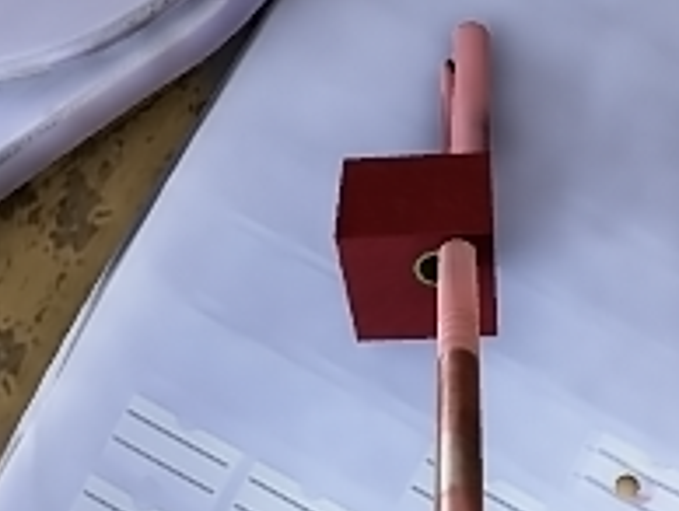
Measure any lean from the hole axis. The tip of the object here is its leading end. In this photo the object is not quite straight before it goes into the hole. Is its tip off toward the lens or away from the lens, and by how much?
Away from the lens, 11°
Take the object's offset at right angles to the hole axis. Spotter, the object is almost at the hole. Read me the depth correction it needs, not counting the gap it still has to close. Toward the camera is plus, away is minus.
-6.4 mm
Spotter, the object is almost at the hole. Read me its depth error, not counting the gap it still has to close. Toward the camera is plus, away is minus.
+6.4 mm
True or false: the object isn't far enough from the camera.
True
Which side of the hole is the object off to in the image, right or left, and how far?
Right, 3.3 mm
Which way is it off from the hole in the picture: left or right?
Right
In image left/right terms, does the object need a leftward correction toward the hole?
Yes
